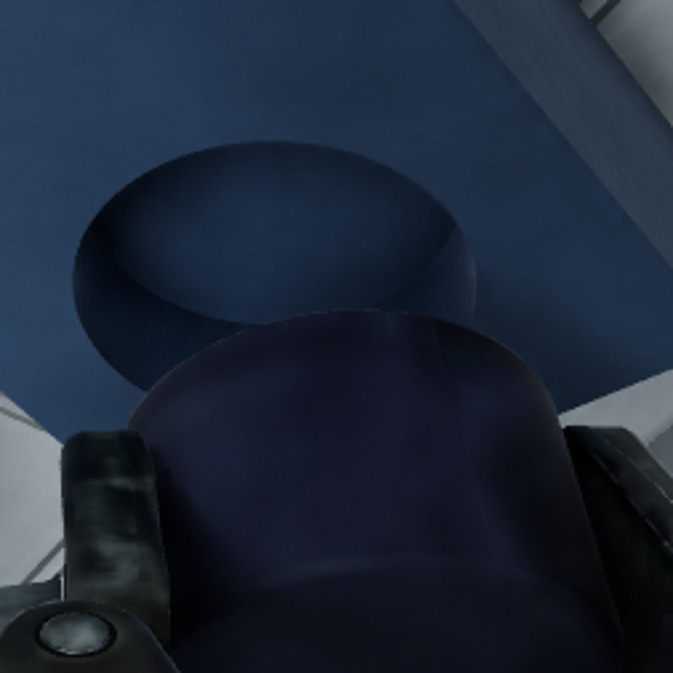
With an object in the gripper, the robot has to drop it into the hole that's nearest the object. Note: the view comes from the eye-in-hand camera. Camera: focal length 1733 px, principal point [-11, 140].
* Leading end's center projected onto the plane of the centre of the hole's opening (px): [327, 287]
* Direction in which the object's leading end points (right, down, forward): [0.01, -0.67, 0.74]
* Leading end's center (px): [333, 449]
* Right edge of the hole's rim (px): [476, 292]

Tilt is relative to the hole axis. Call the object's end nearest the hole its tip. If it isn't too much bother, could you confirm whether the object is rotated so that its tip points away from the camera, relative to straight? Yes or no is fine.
No

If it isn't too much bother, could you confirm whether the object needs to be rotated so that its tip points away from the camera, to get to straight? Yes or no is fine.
Yes
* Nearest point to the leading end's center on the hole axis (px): [272, 455]
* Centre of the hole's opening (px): [271, 294]
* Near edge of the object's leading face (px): [334, 304]

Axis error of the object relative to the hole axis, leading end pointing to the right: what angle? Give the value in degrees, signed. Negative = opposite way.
-6

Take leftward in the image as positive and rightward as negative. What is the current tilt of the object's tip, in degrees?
6°

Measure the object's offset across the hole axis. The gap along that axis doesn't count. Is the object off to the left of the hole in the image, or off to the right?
It's off to the right.

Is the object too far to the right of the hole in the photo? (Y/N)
Y
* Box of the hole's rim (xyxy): [72, 142, 476, 425]
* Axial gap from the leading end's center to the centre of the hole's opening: 23 mm
